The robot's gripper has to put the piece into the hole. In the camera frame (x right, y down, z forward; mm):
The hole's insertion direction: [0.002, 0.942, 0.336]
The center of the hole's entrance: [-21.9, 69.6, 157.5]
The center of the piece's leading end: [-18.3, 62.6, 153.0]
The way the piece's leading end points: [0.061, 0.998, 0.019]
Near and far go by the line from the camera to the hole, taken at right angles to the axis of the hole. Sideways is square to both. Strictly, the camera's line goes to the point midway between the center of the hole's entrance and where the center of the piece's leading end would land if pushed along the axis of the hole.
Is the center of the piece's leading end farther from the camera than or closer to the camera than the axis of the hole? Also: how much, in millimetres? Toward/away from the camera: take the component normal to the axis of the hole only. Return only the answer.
2 mm closer

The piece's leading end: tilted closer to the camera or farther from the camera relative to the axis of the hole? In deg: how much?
19° closer

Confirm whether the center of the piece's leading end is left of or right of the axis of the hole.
right

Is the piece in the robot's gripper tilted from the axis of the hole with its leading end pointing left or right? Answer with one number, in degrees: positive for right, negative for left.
0
